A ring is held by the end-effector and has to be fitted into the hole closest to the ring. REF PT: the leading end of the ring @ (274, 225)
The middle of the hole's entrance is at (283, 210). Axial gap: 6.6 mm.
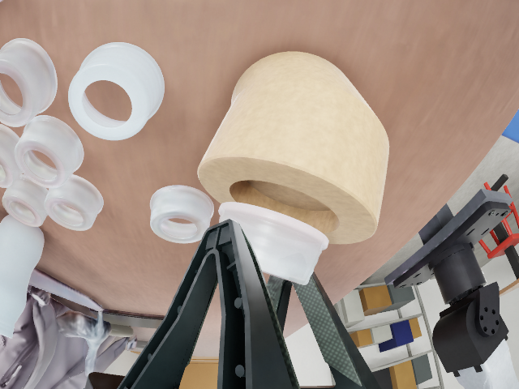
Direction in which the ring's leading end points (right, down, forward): [0.33, -0.90, 0.28]
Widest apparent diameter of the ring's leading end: 114 px
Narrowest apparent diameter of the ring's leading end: 23 px

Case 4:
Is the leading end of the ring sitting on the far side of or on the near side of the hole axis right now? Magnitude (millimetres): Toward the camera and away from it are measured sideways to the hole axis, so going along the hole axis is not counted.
1.2 mm to the far side
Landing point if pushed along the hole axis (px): (279, 210)

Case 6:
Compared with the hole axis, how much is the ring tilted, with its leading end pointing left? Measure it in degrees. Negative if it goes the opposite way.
1

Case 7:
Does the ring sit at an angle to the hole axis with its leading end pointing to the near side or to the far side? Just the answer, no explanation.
Near side
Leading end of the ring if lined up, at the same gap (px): (277, 225)
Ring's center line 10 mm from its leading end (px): (265, 249)
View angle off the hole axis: 71°
